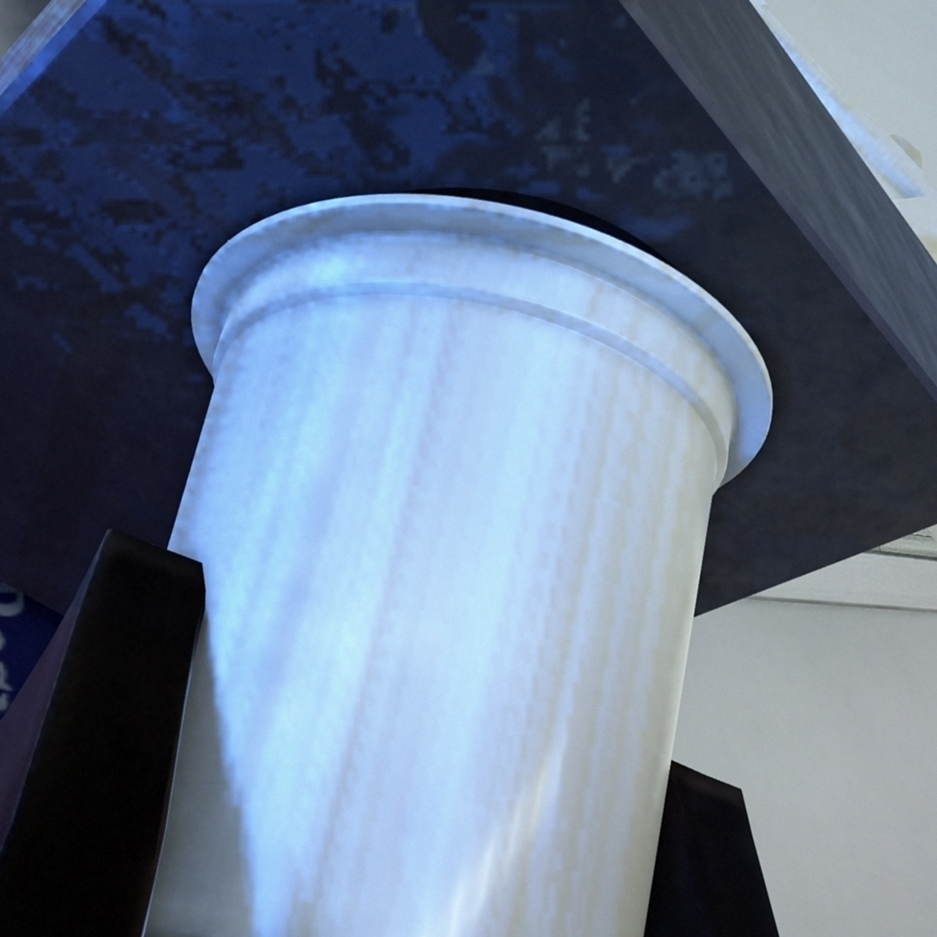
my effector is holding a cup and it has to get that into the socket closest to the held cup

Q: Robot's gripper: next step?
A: Tilt the cup's back end 5 degrees to the right and 16 degrees nearer to the camera, pivoting on its leading end. Shift the cup 11.6 mm further from the camera. Then guide it straight in.
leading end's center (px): [475, 387]
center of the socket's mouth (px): [469, 406]
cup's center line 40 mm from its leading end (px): [361, 882]
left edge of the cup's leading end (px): [195, 330]
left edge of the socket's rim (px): [212, 375]
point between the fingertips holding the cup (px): [389, 733]
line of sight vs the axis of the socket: 45 degrees
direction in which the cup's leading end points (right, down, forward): [0.20, -0.88, 0.43]
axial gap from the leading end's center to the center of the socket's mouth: 9.2 mm
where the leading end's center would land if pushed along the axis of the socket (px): [484, 315]
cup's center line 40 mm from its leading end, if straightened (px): [420, 848]
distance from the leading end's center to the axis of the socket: 11.6 mm
